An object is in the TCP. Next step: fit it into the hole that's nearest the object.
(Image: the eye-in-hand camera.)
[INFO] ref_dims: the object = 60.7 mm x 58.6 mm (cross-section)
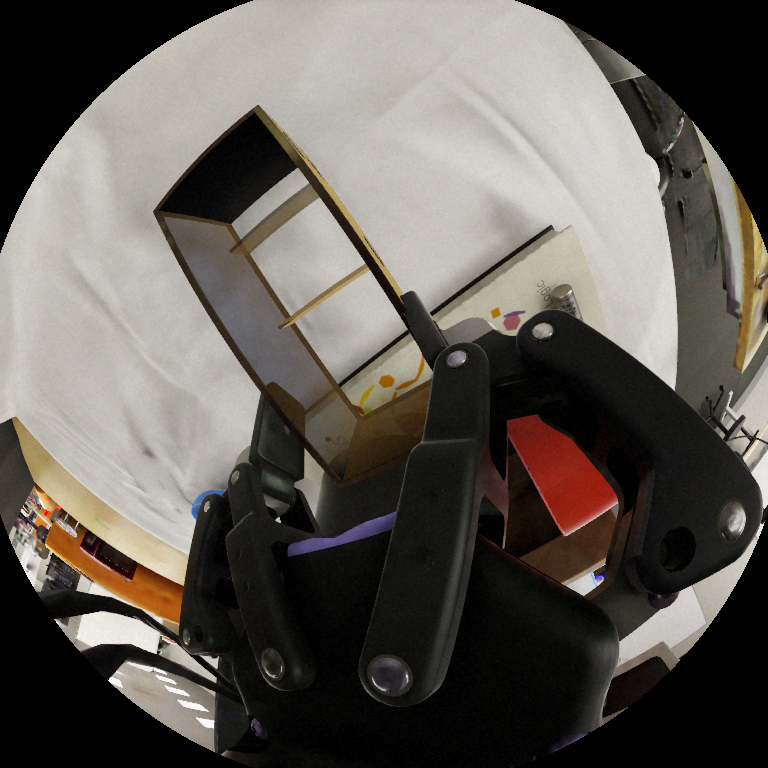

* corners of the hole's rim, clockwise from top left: (477, 507), (538, 471), (569, 530), (497, 567)
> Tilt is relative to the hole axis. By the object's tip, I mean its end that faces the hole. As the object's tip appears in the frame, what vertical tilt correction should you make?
Tip tilted up
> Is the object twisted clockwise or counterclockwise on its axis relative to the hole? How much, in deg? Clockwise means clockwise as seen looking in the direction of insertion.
0 degrees
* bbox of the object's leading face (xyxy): [340, 373, 474, 489]
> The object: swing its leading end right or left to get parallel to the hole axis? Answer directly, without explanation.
right
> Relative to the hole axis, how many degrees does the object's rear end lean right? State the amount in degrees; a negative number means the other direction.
6
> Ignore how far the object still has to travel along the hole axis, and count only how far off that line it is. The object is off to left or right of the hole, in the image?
Left
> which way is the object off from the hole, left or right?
left
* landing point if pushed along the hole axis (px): (507, 516)
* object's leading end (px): (403, 424)
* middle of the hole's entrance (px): (520, 519)
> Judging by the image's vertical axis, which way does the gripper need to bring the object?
Down
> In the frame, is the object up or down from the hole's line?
It's up from the line in the frame.
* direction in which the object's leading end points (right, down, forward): [0.53, 0.80, 0.28]
